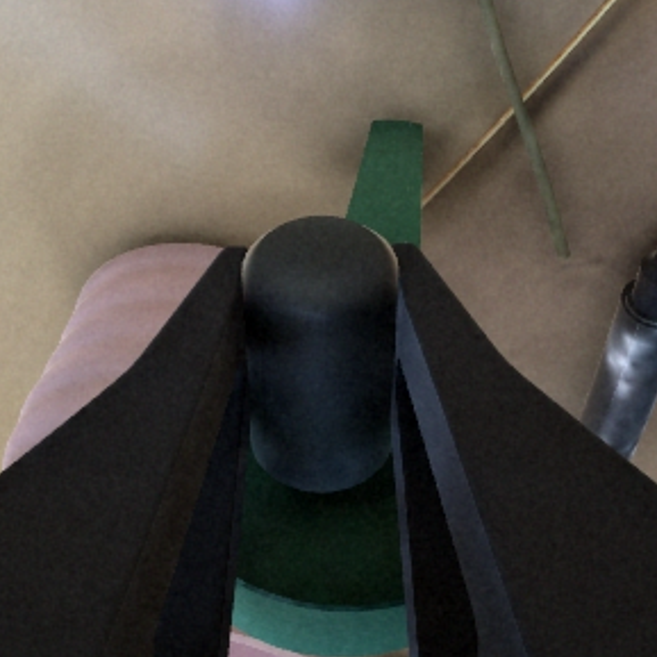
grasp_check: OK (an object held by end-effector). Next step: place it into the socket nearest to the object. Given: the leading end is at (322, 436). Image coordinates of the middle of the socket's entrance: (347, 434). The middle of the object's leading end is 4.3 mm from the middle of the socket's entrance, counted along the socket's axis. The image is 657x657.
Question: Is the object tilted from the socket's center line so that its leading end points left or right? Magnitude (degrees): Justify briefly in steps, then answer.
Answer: Leading end at (322, 436)
30 mm back along its center line: (320, 288)
If it were straight, that would be at (325, 291)
The difference has a component of 4.7 px left
At about 8.53 px/mm, that's 4.7 / 8.53 = 0.6 mm
Its back end leans asin(0.6 / 30) = 1° that way, so its leading end points right
Answer: Right, 1 deg
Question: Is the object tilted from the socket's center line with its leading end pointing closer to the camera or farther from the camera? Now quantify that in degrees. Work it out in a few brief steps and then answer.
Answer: If it were straight, the object would be seen about 35° from end-on
It's seen about 36° from end-on
Its back end leans 36 - 35 = 1° farther from the camera, so its leading end points closer to the camera
Answer: Closer, 1 deg
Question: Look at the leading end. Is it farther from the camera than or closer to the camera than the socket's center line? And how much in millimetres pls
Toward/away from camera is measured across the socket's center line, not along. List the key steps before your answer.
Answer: Leading end at (322, 436), socket at (347, 434)
Gap along the axis ≈ 4.3 mm
Pushed straight in, it lands at (321, 452)
Its miss has a component of 19.4 px closer to the camera
Scale that way ≈ 5.49 px/mm
Offset = 19.4 / 5.49 = 3.5 mm
Answer: Closer, 3.5 mm
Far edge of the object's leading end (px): (325, 383)
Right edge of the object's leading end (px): (393, 437)
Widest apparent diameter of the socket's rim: 170 px
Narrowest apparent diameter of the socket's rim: 135 px
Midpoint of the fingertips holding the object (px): (319, 279)
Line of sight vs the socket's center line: 35 deg
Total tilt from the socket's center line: 2 deg
